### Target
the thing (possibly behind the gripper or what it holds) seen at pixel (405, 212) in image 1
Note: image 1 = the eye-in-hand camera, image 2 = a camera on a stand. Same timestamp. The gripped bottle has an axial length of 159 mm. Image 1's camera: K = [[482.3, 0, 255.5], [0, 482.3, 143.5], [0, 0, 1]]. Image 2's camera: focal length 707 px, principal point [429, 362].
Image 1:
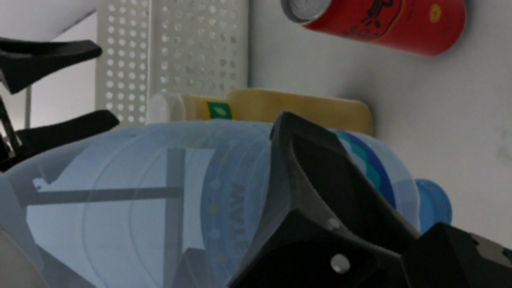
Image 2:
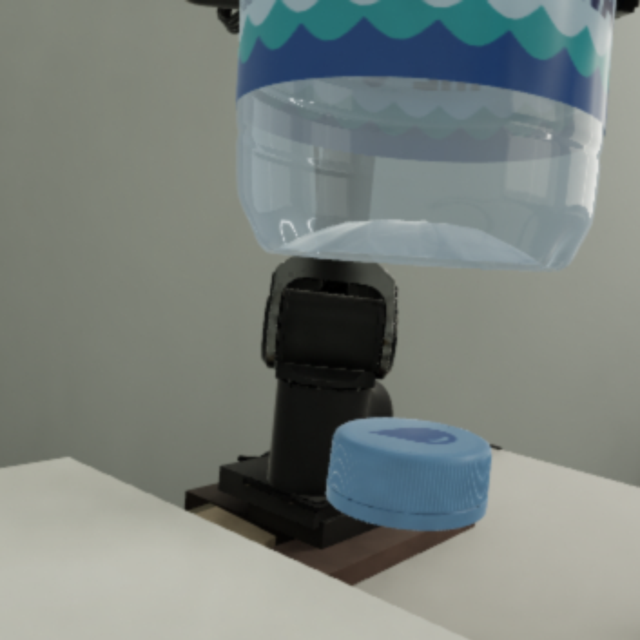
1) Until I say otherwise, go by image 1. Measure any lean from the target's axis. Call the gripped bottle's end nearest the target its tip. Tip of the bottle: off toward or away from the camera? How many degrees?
Away, 3.2°

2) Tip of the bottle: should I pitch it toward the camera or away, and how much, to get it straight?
Toward, 3.2°

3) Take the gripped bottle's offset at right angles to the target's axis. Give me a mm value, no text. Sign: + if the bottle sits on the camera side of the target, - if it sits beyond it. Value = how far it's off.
2.8

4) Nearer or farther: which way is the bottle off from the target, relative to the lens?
Nearer

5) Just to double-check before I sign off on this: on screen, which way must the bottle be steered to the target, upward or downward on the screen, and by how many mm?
Downward, 3.2 mm

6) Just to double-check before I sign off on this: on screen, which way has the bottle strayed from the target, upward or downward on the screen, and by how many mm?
Upward, 3.2 mm
